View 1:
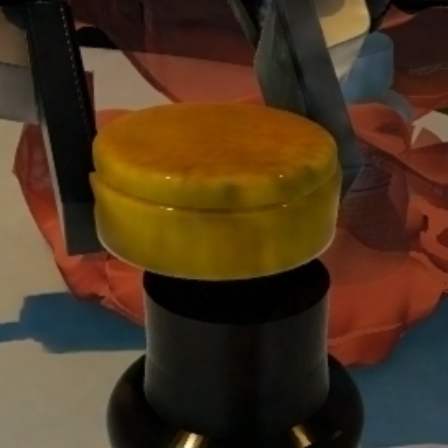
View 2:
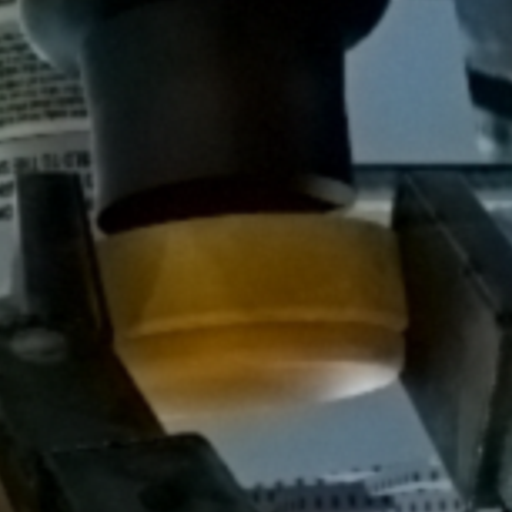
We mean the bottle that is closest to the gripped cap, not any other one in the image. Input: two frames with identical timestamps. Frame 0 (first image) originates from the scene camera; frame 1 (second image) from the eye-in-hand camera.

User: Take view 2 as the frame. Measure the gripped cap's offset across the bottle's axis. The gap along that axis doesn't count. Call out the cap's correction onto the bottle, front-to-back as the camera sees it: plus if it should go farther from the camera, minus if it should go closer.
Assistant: +6.2 mm

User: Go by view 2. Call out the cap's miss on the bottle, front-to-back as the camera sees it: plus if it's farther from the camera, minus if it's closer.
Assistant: -6.2 mm

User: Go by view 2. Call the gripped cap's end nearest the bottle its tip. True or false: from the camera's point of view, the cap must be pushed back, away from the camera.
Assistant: True
